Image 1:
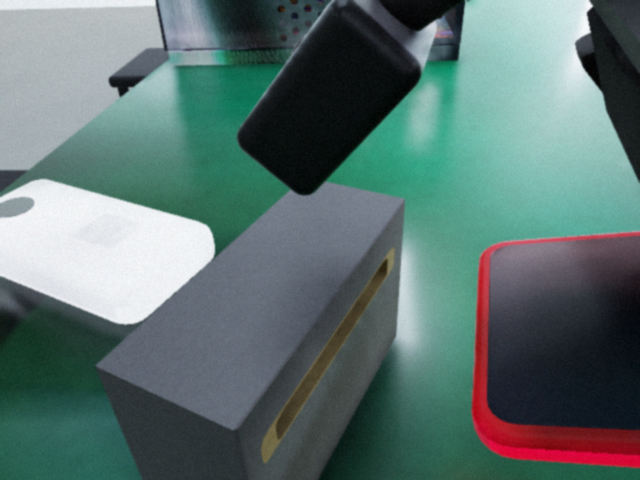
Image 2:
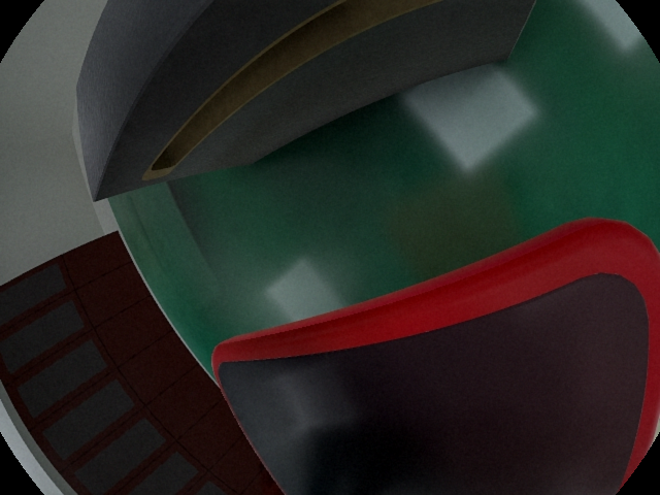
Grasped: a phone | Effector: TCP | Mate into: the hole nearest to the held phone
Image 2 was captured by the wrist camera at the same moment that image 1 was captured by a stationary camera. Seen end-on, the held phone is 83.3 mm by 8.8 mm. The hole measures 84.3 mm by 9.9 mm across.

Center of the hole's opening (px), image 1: (341, 334)
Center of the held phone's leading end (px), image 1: (476, 329)
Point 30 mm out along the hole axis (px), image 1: (427, 363)
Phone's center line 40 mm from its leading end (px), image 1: (626, 327)
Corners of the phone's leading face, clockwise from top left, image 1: (478, 249), (480, 267), (473, 441), (469, 421)
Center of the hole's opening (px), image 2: (246, 85)
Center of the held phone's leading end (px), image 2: (330, 313)
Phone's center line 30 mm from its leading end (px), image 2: (395, 464)
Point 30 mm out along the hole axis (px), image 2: (297, 228)
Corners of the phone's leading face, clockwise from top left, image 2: (206, 346), (233, 335), (592, 205), (622, 204)
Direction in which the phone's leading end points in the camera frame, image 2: [-0.37, -0.92, 0.12]
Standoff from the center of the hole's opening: 41.4 mm
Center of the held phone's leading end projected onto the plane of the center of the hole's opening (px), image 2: (231, 45)
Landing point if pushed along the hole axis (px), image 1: (352, 292)
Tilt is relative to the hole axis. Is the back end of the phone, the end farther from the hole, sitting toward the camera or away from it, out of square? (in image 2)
Toward the camera
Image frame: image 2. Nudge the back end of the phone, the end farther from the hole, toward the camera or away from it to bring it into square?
Away from it
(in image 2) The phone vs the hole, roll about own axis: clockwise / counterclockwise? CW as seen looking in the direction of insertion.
Counterclockwise
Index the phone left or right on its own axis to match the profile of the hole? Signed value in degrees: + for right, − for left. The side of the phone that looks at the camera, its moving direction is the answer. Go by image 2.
2
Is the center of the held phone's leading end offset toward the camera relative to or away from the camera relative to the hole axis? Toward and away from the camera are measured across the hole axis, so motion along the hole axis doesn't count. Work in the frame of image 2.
Toward
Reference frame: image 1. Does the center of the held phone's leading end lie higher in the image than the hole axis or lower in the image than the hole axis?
Higher
